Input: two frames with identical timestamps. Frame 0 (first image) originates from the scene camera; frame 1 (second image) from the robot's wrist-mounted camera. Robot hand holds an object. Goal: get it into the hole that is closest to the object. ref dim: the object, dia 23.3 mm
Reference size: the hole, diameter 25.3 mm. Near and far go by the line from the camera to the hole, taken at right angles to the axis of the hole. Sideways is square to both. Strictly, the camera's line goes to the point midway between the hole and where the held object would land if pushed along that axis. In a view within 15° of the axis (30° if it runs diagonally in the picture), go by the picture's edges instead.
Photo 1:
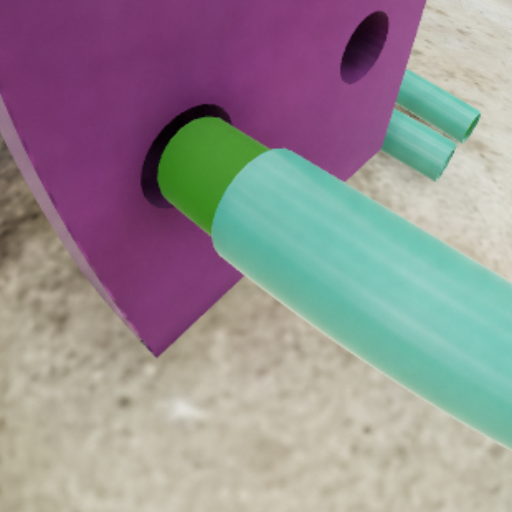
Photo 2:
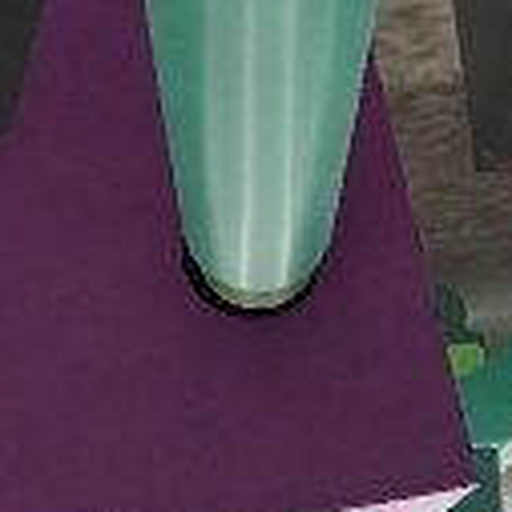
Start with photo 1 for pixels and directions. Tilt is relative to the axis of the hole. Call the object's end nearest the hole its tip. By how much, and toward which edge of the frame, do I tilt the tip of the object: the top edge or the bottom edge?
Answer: 2° toward the top edge
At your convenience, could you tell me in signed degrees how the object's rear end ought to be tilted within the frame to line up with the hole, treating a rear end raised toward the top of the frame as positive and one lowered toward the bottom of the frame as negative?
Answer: -2°
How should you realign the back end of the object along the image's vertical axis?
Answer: Tilt it down
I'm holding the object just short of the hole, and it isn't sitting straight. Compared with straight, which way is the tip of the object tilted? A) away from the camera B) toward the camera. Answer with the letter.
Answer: A
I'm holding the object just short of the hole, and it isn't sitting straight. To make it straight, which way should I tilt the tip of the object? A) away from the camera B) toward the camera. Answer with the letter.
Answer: B
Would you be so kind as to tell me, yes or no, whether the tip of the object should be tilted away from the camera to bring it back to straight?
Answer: No
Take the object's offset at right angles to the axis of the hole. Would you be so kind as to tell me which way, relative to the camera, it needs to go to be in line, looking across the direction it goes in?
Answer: Away from the camera
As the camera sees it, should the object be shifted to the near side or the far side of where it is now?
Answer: the far side
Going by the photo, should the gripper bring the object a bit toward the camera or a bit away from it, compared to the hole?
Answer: A bit away from the camera, 2 mm.
